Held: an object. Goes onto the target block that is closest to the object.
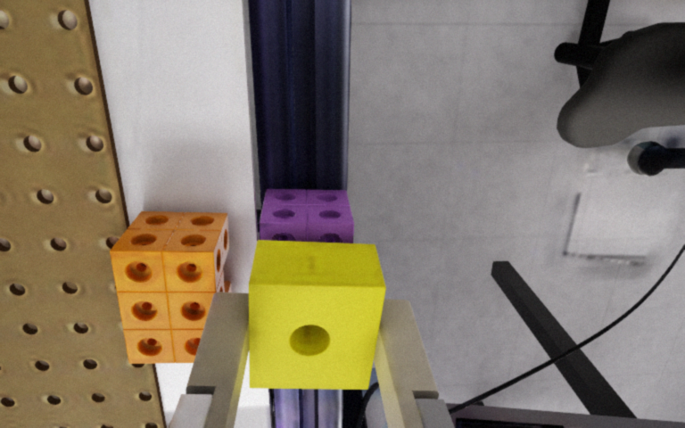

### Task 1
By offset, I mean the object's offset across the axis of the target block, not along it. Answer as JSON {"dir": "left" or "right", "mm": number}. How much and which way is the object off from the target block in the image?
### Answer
{"dir": "right", "mm": 3}
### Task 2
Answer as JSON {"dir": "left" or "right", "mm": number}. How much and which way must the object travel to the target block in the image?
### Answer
{"dir": "left", "mm": 3}
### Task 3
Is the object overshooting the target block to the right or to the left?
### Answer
right
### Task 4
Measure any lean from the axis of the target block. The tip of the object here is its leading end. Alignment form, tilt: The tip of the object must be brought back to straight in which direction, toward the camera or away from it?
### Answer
The tip must be brought back 3° away from the camera.
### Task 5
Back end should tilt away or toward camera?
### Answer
toward
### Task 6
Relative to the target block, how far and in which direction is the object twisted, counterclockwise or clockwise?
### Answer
It's twisted 2° clockwise.
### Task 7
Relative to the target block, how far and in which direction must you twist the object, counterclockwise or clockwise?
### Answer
Twist it 2° counterclockwise.
